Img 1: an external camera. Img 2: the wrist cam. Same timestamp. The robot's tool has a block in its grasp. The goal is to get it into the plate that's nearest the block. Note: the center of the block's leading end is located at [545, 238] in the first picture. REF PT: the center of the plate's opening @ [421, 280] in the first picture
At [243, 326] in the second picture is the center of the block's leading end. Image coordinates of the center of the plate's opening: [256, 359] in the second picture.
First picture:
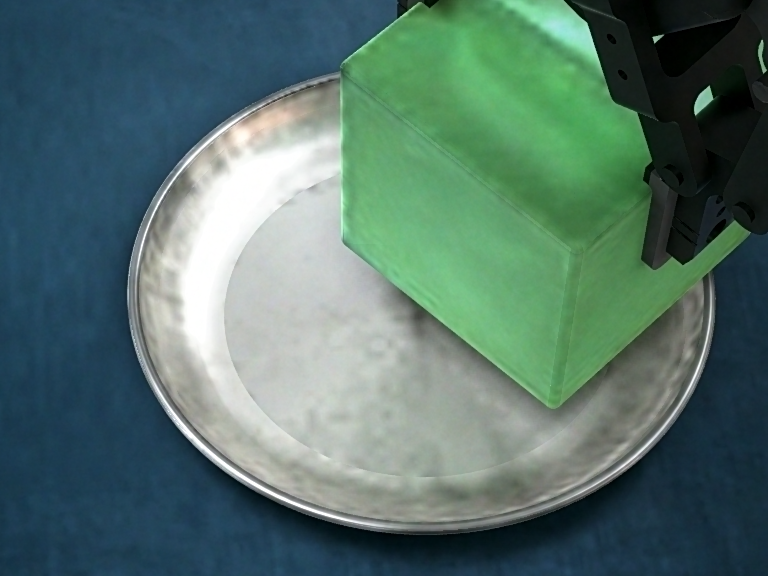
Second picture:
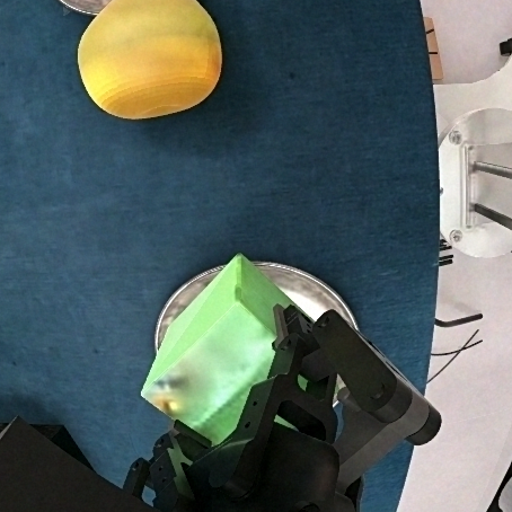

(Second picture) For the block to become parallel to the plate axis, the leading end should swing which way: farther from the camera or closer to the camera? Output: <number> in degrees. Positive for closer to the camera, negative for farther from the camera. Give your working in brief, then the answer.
If it were straight, the block would be seen about 30° from end-on
It's seen about 29° from end-on
Its back end leans 30 - 29 = 1° closer to the camera, so its leading end points farther from the camera
Answer: 1
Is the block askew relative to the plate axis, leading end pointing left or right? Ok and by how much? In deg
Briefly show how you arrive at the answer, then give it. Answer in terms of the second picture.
Leading end at [243, 326]
50 mm back along its center line: [244, 373]
If it were straight, that would be at [231, 373]
The difference has a component of 13.1 px right
At about 2.02 px/mm, that's 13.1 / 2.02 = 6.5 mm
Its back end leans asin(6.5 / 50) = 7° that way, so its leading end points left
Answer: Left, 7°
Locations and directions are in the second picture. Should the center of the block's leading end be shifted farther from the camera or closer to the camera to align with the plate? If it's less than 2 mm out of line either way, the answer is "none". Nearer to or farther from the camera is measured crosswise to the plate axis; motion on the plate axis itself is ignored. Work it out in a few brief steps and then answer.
The second picture: leading end at [243, 326], plate at [256, 359]
The first picture: leading end at [545, 238], plate at [421, 280]
Let g be the gap along the axis, d the offset away from the second picture's camera, and s the offset to the right in the second picture
s ≈ -12.1 mm
In the second picture it looks -19.1 mm out along the axis: 0.57 g + 0.82 d + 0.03 s = -19.1
In the first picture it looks 28.9 mm across the axis (right is positive): -0.99 d - 0.13 s = 28.9
Solving: g = 6.8 mm, d = -27.6 mm
Answer: Farther
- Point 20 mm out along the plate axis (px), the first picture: [423, 228]
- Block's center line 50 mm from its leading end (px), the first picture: [561, 122]
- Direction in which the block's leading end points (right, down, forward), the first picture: [-0.02, 0.49, 0.87]
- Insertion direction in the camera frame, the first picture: [-0.01, 0.60, 0.80]
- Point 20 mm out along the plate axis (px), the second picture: [253, 377]
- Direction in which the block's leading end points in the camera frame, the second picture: [0.01, -0.15, 0.99]
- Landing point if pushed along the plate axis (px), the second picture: [244, 320]
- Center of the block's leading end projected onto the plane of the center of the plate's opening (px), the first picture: [544, 256]
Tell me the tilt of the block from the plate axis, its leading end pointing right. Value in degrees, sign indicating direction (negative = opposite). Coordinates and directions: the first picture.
-1
